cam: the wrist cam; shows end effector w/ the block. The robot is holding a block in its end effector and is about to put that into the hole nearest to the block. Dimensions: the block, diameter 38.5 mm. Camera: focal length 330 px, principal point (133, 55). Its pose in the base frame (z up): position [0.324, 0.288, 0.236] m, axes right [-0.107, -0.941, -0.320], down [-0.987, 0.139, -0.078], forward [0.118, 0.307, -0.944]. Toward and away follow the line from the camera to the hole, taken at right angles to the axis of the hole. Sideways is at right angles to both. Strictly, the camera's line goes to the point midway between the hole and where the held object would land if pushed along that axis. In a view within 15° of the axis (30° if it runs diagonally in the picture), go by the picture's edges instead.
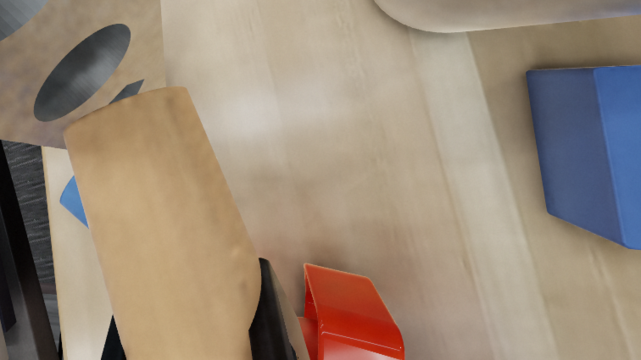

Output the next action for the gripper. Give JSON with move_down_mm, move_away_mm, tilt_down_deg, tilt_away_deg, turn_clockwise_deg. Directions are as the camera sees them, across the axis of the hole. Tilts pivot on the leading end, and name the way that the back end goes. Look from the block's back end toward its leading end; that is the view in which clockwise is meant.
{"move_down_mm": 0.2, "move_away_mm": 0.2, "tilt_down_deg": -26, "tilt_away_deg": -1, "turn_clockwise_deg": 0}

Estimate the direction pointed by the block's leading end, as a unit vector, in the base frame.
[0.95, 0.29, -0.12]

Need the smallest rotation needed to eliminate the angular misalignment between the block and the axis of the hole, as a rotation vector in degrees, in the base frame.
[5, -5, 25]
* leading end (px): (126, 111)
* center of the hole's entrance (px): (86, 74)
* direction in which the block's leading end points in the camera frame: [-0.34, -0.89, 0.32]
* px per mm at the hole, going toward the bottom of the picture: 3.3
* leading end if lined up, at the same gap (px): (125, 112)
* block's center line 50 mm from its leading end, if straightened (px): (269, 250)
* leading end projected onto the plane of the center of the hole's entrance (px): (86, 73)
